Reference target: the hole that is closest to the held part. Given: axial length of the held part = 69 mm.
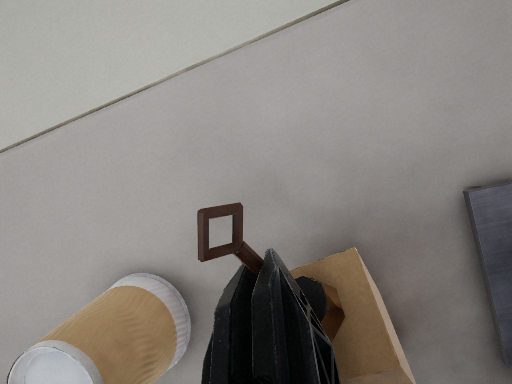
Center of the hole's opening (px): (307, 313)
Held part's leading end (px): (300, 306)
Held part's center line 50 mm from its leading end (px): (234, 244)
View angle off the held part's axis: 35 deg
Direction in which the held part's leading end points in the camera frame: [0.52, 0.62, 0.59]
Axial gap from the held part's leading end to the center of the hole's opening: 4.1 mm
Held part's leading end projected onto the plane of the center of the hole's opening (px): (304, 309)
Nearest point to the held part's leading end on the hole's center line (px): (304, 309)
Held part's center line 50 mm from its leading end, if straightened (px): (245, 254)

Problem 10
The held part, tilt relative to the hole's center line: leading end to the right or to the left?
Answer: Right

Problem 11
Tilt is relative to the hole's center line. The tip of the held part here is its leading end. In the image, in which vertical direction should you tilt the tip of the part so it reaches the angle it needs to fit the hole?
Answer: Up

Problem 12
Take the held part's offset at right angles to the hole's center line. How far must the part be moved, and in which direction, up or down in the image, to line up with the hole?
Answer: 1.6 mm down
